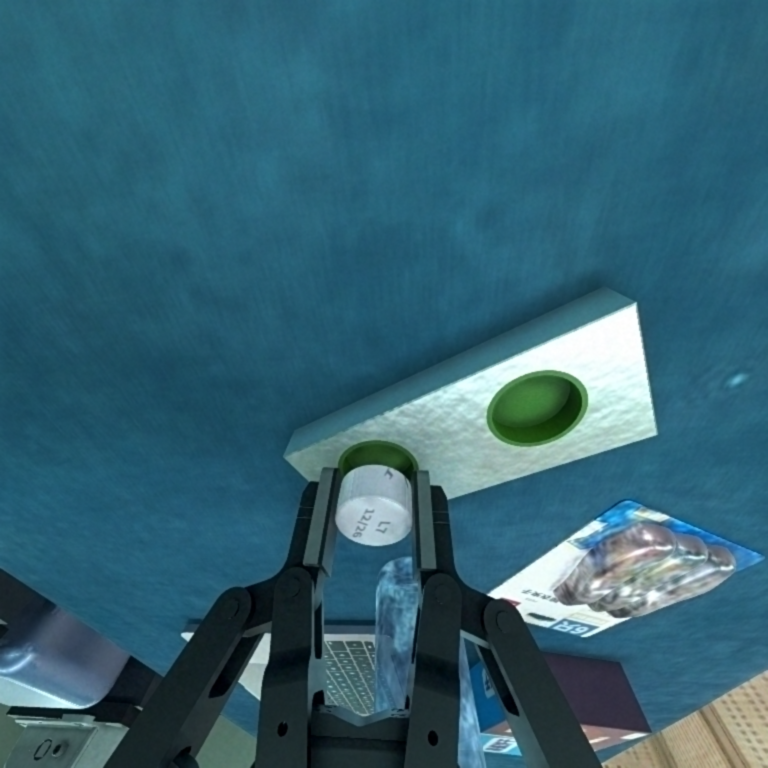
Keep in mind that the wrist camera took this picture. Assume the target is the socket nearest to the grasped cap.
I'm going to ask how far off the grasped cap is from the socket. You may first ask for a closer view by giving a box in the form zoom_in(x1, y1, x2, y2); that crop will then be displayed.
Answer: zoom_in(320, 420, 470, 570)
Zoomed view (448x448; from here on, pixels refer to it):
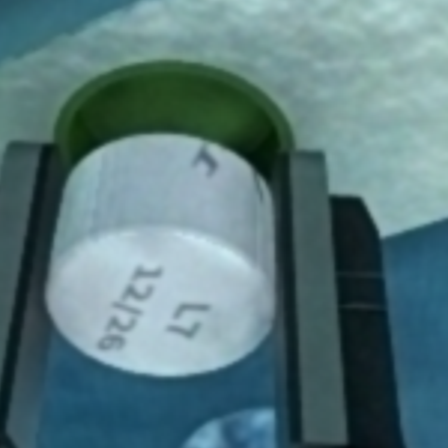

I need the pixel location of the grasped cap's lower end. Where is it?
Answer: (167, 209)

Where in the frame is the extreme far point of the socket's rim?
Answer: (167, 218)

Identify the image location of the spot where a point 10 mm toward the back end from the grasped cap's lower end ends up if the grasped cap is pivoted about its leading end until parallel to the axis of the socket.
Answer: (163, 267)

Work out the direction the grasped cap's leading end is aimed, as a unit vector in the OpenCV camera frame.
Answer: [0.05, -0.50, 0.86]

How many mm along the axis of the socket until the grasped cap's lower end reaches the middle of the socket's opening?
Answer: 11.1 mm

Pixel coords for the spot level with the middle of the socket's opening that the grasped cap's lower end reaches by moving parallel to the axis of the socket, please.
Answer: (172, 152)

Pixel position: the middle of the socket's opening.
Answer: (173, 150)

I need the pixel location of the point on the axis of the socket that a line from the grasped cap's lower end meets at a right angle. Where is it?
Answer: (168, 207)

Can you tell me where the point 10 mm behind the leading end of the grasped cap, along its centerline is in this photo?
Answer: (162, 265)

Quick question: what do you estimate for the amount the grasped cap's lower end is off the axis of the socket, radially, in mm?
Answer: 0.6
